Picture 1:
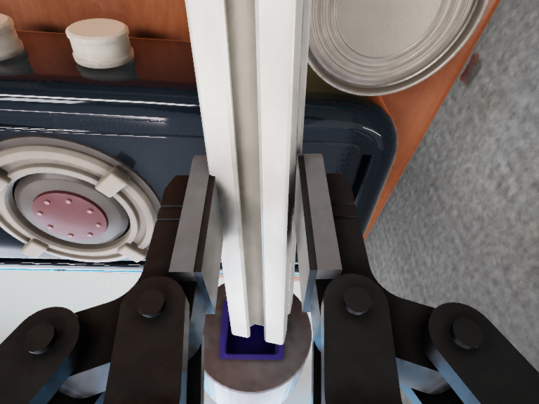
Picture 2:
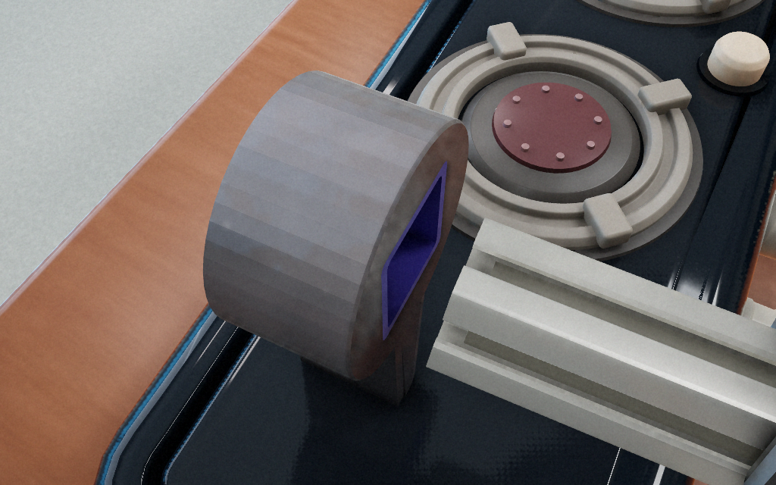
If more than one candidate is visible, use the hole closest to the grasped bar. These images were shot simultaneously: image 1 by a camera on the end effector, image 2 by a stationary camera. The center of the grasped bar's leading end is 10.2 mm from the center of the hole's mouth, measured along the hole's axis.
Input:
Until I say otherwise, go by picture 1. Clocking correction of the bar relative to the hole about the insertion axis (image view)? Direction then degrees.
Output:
CCW 14 deg

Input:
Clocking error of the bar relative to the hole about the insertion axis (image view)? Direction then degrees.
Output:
CW 14 deg

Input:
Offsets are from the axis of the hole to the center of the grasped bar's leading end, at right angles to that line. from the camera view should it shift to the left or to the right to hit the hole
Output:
to the left

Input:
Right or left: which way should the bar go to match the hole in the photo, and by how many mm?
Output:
Left, 4.1 mm

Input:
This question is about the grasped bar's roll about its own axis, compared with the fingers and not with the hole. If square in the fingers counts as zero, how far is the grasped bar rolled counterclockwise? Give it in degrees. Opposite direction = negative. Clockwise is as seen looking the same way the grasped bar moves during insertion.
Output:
-13

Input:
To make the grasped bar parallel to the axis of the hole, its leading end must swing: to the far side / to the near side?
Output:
Far side

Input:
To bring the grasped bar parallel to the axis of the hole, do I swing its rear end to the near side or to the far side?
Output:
Near side

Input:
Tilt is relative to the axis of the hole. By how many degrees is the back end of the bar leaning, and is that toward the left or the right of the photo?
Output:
4°, toward the left.
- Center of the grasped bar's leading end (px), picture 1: (263, 316)
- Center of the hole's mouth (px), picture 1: (252, 327)
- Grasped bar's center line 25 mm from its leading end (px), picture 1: (262, 277)
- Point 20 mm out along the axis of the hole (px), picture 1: (253, 304)
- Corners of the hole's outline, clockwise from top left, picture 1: (227, 303), (277, 304), (279, 354), (223, 353)
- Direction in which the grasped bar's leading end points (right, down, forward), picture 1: [0.01, 0.77, 0.63]
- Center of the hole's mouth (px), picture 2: (414, 253)
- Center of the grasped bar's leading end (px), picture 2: (455, 292)
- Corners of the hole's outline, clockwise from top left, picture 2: (442, 172), (436, 242), (387, 329), (387, 266)
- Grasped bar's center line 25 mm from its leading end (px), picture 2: (588, 345)
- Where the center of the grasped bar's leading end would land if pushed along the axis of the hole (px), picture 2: (404, 270)
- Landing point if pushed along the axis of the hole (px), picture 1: (261, 327)
